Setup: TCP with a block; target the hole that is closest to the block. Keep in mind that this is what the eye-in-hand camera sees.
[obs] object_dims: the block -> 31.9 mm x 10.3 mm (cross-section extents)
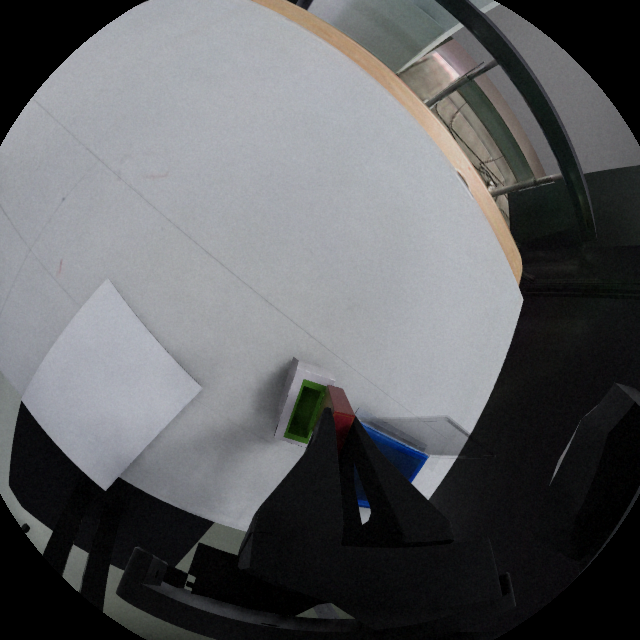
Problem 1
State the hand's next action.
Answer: Move the block 14.1 mm to the left and 4.2 mm further from the camera. Then guide it straight in.

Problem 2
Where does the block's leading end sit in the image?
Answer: (327, 408)

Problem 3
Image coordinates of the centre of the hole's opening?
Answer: (305, 413)

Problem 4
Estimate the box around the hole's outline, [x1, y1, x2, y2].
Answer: [287, 385, 324, 438]

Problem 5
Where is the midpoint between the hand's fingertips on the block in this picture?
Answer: (336, 418)

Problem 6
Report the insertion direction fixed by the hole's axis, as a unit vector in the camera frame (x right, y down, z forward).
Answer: [-0.04, -0.02, 1.00]

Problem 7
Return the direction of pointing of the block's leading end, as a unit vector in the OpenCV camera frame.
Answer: [-0.05, -0.04, 1.00]

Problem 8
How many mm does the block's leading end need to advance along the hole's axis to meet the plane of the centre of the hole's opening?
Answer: 4.7 mm

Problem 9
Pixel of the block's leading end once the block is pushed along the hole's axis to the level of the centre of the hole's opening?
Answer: (326, 406)
